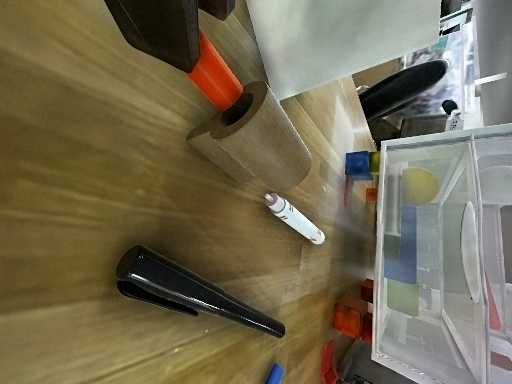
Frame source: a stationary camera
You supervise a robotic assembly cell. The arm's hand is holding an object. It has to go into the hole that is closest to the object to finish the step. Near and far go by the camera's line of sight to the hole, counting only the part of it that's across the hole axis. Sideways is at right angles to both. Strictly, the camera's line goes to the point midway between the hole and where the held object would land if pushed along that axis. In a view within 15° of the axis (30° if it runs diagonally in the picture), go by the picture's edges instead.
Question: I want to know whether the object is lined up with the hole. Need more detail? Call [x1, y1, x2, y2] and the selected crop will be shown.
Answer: [180, 40, 280, 140]
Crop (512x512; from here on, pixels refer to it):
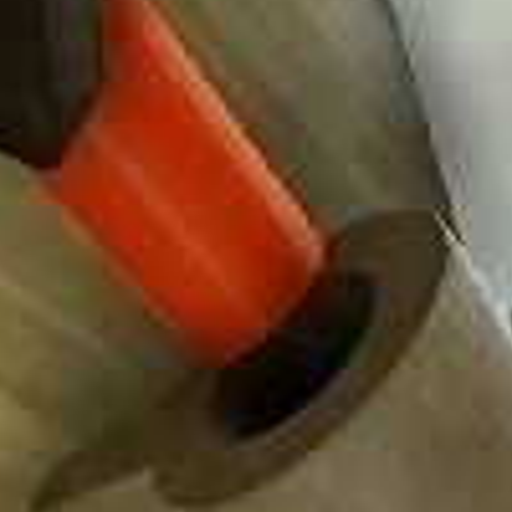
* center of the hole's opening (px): (287, 355)
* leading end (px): (259, 302)
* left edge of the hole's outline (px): (208, 433)
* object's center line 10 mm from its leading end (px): (174, 200)
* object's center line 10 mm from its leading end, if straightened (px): (175, 200)
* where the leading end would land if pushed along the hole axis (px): (260, 303)
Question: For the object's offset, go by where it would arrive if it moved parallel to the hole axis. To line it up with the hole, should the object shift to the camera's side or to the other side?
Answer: the camera's side
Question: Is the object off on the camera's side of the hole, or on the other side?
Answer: the other side
